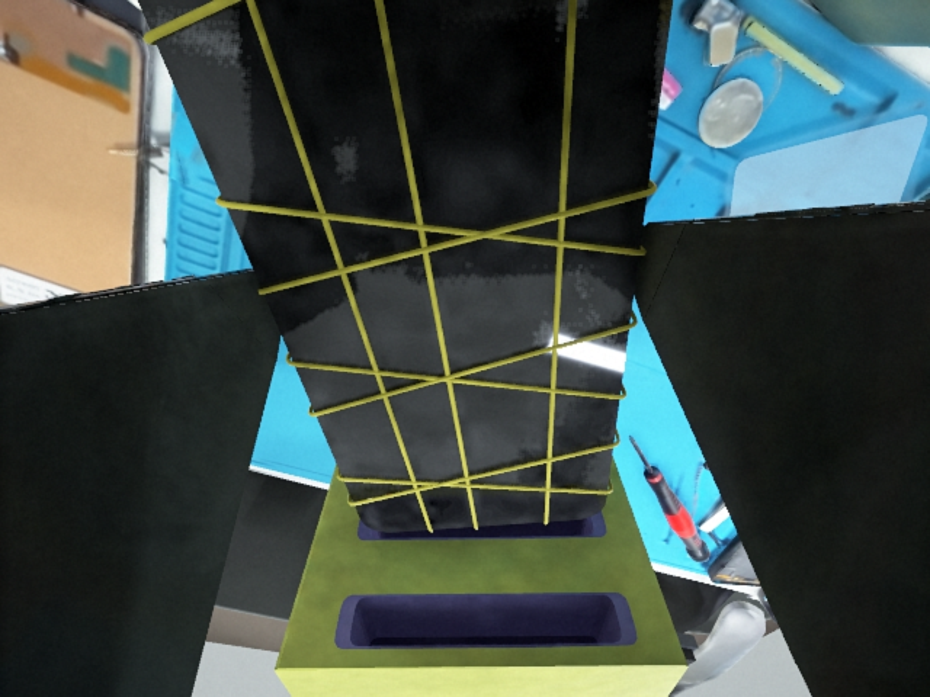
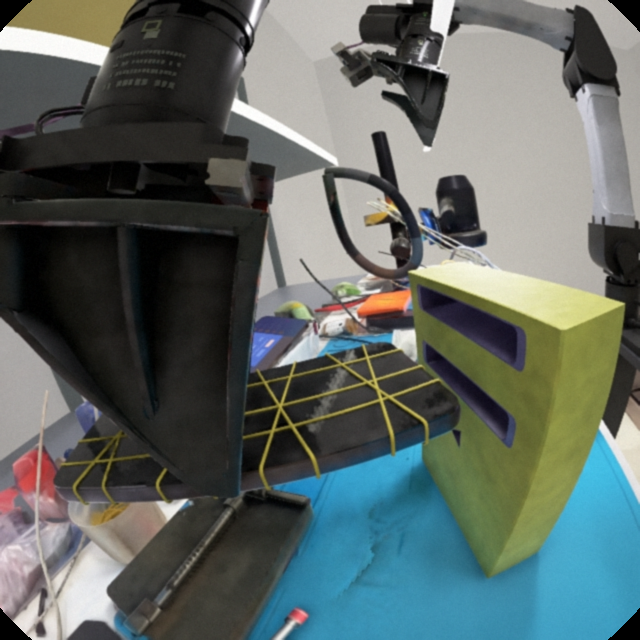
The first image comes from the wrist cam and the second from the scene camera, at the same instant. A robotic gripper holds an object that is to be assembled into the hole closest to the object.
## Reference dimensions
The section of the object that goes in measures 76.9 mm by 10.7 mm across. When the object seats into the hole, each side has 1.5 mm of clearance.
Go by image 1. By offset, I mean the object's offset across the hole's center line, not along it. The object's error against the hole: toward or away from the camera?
Toward
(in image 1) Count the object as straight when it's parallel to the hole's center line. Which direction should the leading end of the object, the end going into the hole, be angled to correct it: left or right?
left
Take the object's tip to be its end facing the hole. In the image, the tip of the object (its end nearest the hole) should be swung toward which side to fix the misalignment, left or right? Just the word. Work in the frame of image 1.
left
